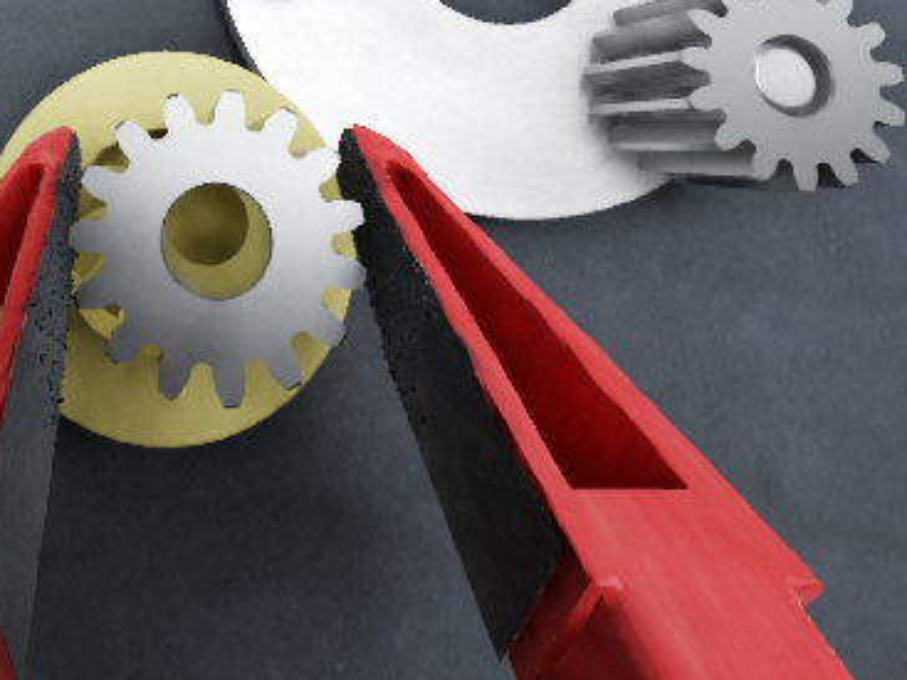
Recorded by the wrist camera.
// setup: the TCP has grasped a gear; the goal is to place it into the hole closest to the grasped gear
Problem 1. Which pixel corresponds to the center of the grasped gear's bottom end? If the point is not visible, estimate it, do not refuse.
(206, 221)

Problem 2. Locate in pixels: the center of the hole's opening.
(168, 238)

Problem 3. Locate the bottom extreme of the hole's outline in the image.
(168, 358)

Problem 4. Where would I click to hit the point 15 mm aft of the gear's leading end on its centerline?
(211, 231)

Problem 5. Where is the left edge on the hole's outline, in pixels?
(56, 239)

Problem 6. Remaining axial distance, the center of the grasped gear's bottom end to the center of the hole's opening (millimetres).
Unclear when looking along the axis: about 6 to 19 mm. A look from the side would help.

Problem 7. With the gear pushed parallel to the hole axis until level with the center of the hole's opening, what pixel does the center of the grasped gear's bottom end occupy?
(202, 215)

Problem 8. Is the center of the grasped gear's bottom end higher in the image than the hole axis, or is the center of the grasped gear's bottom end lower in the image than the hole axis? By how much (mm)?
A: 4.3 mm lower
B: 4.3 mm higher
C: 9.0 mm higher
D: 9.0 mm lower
B

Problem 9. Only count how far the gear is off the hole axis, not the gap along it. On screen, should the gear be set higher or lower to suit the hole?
lower

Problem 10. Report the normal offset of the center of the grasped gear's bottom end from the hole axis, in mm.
8.0
